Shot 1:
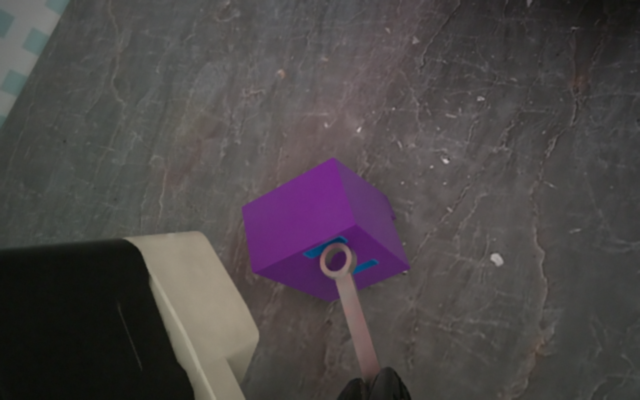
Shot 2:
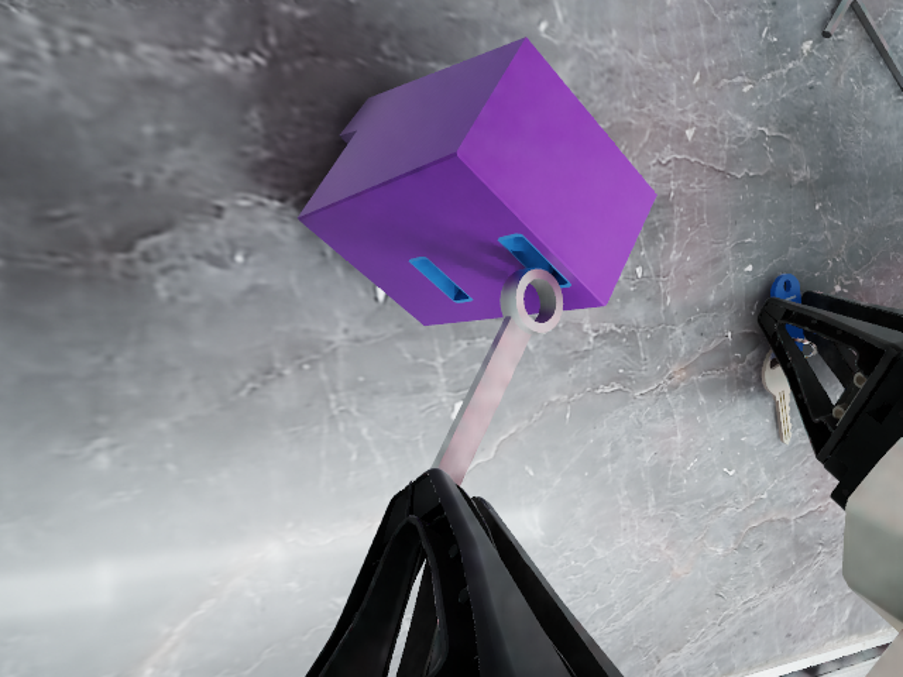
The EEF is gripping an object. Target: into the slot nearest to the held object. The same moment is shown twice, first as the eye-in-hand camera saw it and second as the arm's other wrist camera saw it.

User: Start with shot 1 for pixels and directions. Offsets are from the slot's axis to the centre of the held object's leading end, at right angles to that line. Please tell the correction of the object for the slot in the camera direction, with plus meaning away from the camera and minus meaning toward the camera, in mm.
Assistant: +1.7 mm
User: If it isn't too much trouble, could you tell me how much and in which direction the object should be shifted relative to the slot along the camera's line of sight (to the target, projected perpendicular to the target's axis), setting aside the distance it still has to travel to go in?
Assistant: 1.7 mm away from the camera
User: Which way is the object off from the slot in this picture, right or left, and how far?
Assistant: Right, 3.9 mm
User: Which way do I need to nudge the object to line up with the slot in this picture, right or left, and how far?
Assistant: Left, 3.9 mm
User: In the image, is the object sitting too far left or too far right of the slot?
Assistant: Right
